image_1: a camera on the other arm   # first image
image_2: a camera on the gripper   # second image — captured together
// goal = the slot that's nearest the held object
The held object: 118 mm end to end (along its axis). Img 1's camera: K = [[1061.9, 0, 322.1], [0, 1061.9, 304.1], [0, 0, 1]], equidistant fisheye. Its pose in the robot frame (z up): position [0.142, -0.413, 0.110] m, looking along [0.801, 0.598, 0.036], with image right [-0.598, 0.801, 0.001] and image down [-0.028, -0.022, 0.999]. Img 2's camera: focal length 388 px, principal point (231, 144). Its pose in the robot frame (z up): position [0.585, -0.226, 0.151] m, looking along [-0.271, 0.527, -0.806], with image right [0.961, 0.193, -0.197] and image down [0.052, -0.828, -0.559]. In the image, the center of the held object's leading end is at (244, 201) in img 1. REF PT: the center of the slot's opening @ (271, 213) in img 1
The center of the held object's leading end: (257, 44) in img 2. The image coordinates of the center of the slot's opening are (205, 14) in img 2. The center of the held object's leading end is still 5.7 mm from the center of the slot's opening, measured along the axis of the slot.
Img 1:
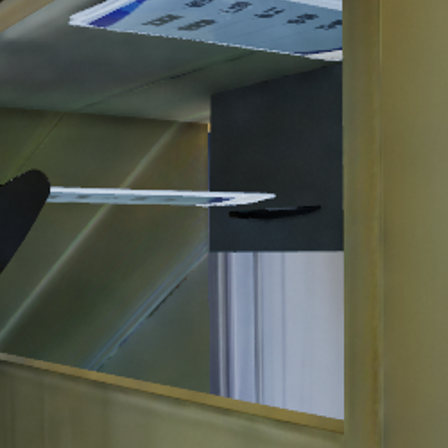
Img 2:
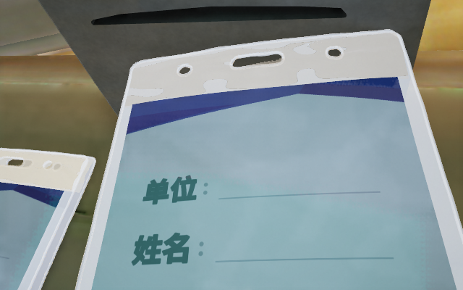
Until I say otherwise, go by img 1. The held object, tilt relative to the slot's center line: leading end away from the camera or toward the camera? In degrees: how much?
toward, 9 deg
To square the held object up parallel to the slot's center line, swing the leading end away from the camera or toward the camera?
away
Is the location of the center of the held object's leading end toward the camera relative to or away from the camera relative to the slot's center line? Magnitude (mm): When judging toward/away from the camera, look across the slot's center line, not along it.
away, 15.1 mm
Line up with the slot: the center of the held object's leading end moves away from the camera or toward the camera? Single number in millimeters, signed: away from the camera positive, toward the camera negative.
-15.1
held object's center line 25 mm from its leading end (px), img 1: (194, 199)
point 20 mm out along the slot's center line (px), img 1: (235, 212)
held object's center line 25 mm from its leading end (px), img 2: (257, 116)
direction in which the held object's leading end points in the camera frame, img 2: [0.03, -0.83, 0.56]
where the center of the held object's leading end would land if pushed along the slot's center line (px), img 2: (260, 31)
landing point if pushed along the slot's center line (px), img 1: (254, 201)
